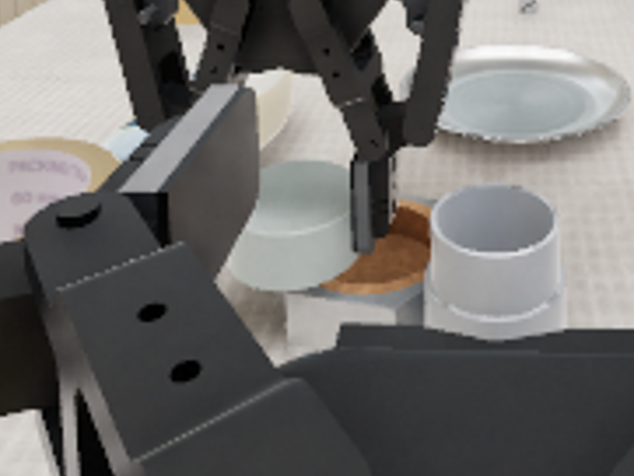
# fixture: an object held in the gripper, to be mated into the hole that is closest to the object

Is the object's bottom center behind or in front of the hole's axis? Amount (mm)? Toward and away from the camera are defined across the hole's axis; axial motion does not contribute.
Hard to tell from this view: somewhere between 13.0 mm in front and 2.0 mm in front. I'd look again from closer, or from another side.
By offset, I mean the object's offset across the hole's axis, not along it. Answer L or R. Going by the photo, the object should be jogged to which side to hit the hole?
R
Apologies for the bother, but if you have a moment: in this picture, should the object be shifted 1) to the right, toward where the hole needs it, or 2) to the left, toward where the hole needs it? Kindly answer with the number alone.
1
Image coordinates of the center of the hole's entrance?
(373, 241)
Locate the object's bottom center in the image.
(296, 246)
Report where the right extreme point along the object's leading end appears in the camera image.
(363, 239)
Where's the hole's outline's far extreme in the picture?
(369, 204)
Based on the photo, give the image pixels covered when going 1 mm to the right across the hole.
2.5
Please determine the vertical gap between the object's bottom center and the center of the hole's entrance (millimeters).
4.4
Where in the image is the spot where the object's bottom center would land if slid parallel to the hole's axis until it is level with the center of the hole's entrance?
(296, 257)
